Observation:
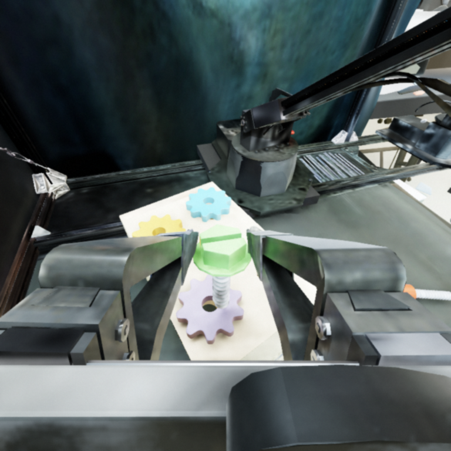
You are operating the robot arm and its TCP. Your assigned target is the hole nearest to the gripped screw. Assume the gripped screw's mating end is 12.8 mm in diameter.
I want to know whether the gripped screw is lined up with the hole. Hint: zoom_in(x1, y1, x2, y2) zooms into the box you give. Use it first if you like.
zoom_in(170, 240, 280, 350)
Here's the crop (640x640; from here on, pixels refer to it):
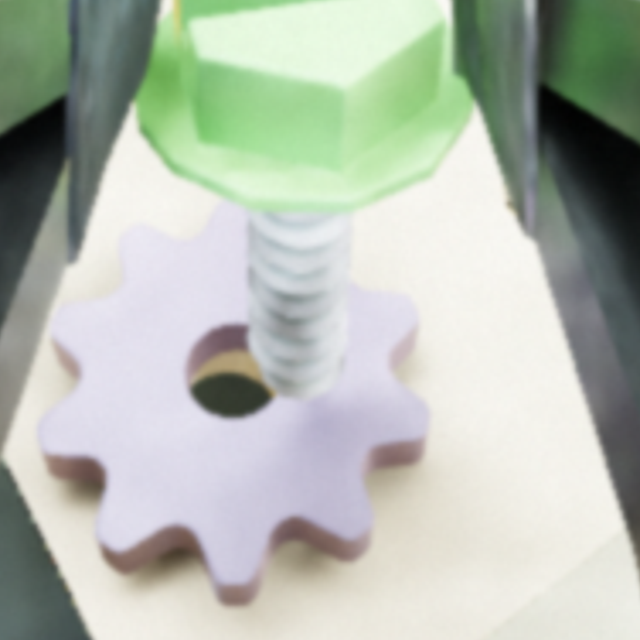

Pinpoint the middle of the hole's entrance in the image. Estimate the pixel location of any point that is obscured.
(234, 369)

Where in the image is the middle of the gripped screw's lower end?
(300, 361)

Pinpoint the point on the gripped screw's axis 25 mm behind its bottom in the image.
(304, 227)

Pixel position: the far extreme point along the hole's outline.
(233, 322)

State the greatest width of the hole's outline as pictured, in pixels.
99

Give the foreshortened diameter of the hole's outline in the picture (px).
93

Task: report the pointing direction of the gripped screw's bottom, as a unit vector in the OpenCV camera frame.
[-0.03, 0.80, 0.60]

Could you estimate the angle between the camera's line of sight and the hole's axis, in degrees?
25

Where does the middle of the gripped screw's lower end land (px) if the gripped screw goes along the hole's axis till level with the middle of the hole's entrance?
(300, 417)

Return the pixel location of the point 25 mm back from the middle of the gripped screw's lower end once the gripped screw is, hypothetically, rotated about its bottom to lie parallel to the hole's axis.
(300, 258)

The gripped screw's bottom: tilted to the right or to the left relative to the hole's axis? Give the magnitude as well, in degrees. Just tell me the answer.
2° left

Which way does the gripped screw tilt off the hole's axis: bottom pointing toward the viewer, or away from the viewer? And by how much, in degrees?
9° toward

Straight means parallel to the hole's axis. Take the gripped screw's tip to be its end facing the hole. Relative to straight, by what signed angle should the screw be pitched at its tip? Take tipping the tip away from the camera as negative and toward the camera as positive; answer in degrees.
-9°

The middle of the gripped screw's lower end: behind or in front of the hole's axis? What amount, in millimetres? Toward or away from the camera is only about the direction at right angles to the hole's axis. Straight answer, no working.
7.3 mm in front
